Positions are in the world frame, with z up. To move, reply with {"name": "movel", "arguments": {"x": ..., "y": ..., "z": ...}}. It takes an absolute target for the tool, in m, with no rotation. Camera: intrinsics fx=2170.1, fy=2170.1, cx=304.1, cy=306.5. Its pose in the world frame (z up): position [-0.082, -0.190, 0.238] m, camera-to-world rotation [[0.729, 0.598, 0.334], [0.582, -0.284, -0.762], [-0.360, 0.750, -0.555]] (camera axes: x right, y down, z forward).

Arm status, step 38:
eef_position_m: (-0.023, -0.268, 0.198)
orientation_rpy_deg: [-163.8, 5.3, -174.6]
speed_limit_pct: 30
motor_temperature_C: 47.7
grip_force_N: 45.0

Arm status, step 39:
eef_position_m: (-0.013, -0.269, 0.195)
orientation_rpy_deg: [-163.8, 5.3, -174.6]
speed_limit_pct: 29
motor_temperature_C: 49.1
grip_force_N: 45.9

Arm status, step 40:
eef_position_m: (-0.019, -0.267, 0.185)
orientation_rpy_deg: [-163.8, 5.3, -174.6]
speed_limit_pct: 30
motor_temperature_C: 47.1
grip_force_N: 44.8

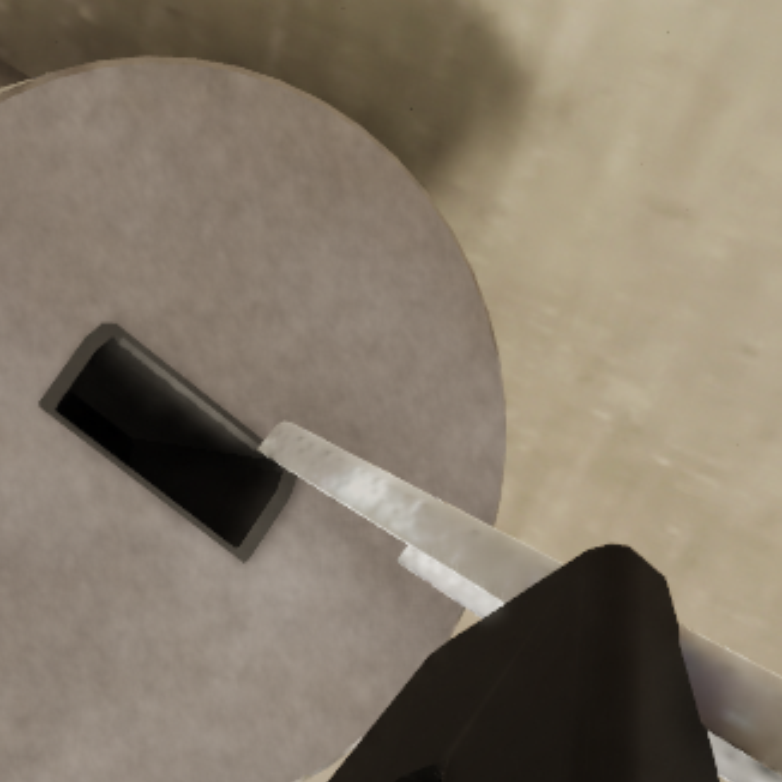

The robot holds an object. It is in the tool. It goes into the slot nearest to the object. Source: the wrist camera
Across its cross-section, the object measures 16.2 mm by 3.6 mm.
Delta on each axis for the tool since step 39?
(-0.006, 0.002, -0.010)
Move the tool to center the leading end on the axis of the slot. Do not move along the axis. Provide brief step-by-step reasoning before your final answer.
Now at (-0.019, -0.267, 0.185)
Move by (-0.011, -0.001, 0.003)
x: -0.019 - 0.011 = -0.030
y: -0.267 - 0.001 = -0.268
z: 0.185 + 0.003 = 0.188
Final answer: {"name": "movel", "arguments": {"x": -0.030, "y": -0.268, "z": 0.188}}
